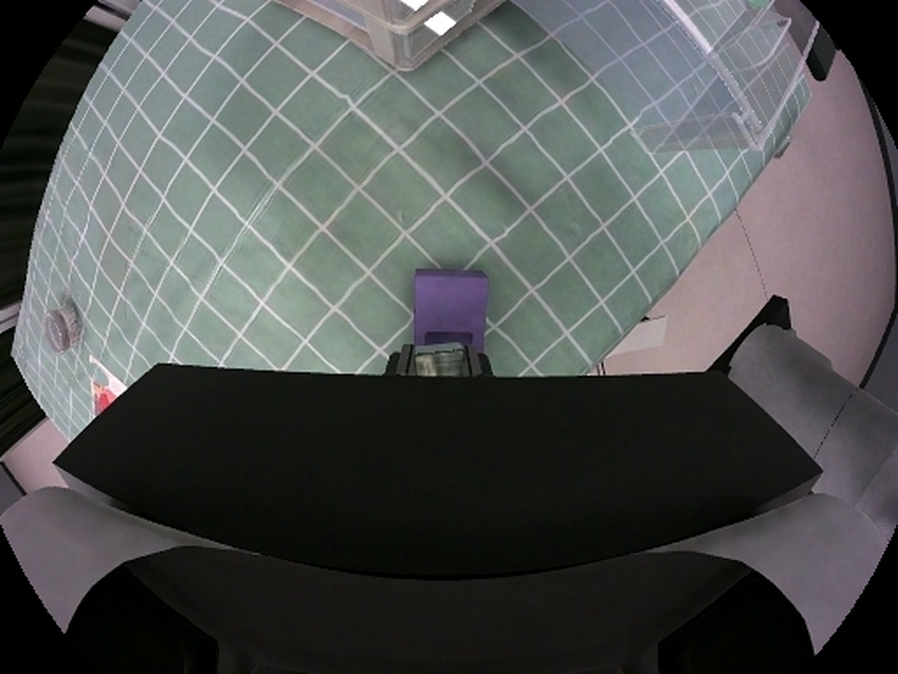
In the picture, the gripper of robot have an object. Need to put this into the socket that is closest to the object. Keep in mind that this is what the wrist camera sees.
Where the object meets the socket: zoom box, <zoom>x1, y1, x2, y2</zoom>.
<zoom>340, 260, 520, 440</zoom>
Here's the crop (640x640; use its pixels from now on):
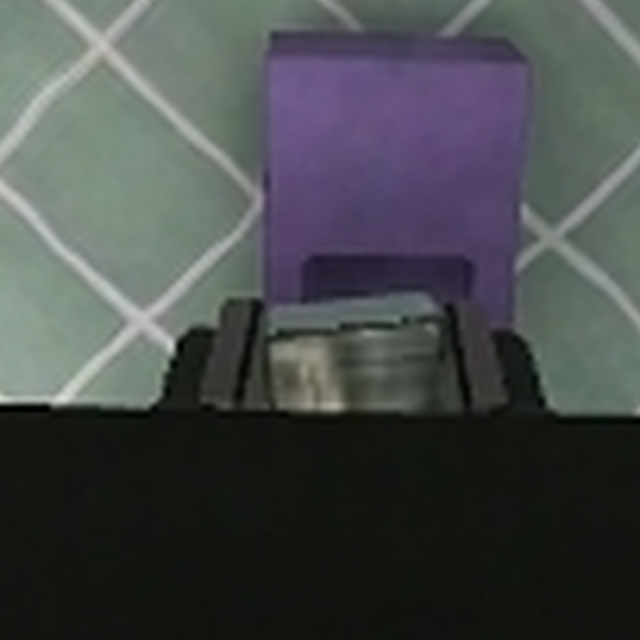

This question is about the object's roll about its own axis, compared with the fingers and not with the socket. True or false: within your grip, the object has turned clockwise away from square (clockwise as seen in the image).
False

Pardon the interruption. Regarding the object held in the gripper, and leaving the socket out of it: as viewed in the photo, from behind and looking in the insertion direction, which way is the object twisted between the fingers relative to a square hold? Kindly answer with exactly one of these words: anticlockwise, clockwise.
anticlockwise

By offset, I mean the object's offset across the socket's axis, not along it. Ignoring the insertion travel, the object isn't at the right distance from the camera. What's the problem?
It's too far from the camera.

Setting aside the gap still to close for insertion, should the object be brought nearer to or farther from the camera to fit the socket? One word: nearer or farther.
nearer

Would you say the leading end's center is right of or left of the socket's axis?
Left

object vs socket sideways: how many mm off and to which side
6.9 mm, left

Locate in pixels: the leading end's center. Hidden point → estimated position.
[354, 355]

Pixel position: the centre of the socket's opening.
[386, 313]

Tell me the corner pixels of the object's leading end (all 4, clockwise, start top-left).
[263, 305], [433, 288], [442, 402], [277, 419]

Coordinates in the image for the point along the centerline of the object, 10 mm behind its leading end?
[356, 372]

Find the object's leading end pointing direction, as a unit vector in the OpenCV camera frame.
[-0.07, -0.24, 0.97]

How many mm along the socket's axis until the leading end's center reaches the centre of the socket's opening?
Can't tell exactly at this size: roughly 5 to 29 mm. A closer look would settle it.

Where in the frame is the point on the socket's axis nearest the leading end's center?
[390, 337]

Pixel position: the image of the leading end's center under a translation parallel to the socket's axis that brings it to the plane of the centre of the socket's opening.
[352, 330]
